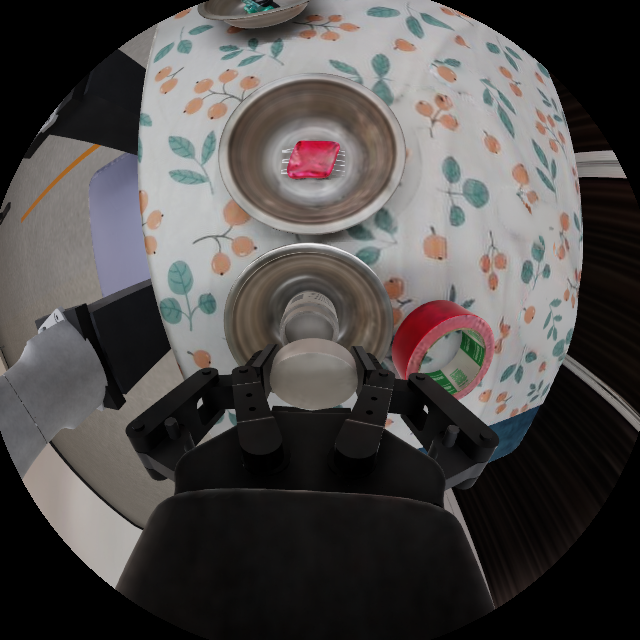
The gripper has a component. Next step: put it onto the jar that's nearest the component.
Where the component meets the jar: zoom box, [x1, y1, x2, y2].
[240, 290, 390, 440]
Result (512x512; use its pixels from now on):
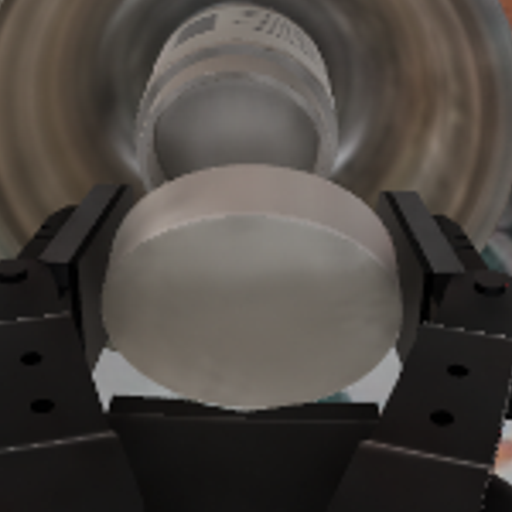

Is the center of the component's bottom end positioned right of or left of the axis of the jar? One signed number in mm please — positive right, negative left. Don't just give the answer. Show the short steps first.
Leading end at [253, 274], jar at [234, 162]
Gap along the axis ≈ 39.1 mm
Pushed straight on, it lands at [254, 177]
Its miss has a component of 20.7 px right
Scale that way ≈ 4.52 px/mm
Offset = 20.7 / 4.52 = 4.6 mm
=> 4.6

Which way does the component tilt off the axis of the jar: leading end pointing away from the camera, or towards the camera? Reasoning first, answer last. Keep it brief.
If it were straight, the component would be seen about 34° from end-on
It's seen about 47° from end-on
Its tail end leans 47 - 34 = 13° away from the camera, so its leading end points towards the camera
=> towards

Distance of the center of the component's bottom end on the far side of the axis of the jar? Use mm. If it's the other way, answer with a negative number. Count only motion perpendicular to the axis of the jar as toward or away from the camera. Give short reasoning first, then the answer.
Leading end at [253, 274], jar at [234, 162]
Gap along the axis ≈ 39.1 mm
Pushed straight on, it lands at [254, 177]
Its miss has a component of 13.6 px away from the camera
Scale that way ≈ 4.06 px/mm
Offset = 13.6 / 4.06 = 3.3 mm
=> 3.3
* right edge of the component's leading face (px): [394, 279]
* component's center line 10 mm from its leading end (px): [251, 317]
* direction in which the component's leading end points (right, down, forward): [0.01, -0.56, 0.83]
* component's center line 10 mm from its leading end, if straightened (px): [252, 307]
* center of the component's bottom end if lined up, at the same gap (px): [228, 257]
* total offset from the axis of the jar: 5.7 mm
